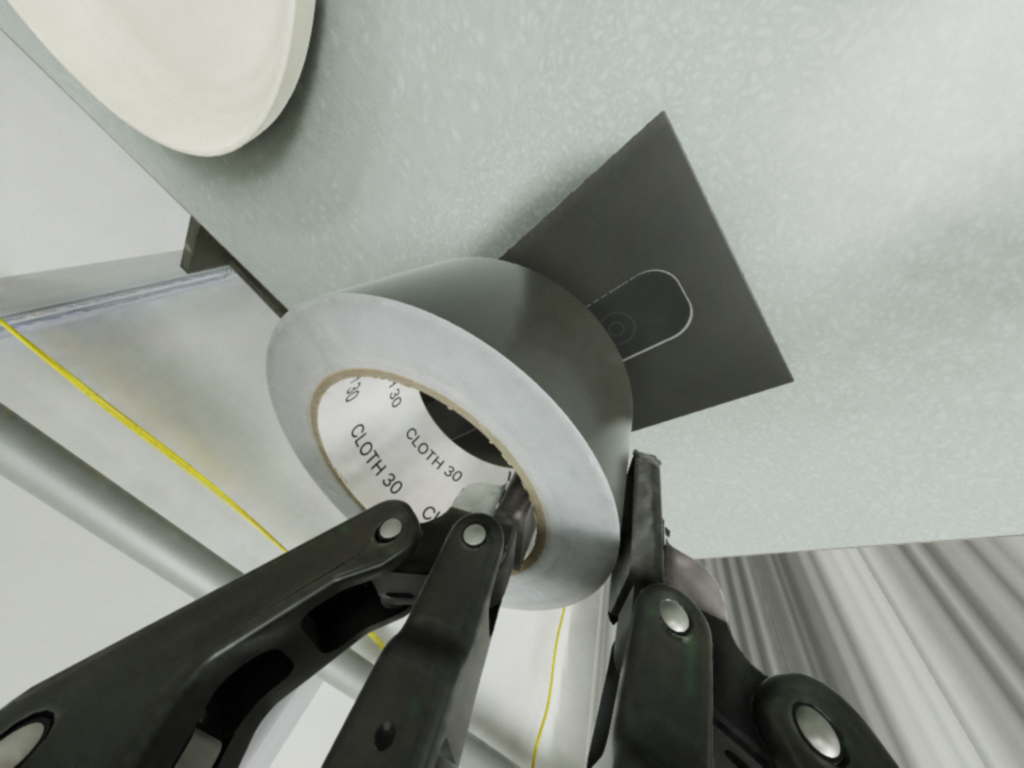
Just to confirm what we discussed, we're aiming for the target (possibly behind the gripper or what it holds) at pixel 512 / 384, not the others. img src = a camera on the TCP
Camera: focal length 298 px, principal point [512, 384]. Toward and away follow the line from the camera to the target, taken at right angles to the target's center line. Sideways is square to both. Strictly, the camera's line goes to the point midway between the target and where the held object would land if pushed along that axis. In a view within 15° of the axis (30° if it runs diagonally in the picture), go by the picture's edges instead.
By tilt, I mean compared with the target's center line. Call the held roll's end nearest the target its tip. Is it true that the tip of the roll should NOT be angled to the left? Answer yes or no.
no
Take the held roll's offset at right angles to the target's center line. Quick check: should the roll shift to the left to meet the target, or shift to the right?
It should shift to the right.
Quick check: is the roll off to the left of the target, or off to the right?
It's off to the left.
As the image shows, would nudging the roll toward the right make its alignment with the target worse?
No
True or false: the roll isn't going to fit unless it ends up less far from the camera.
False
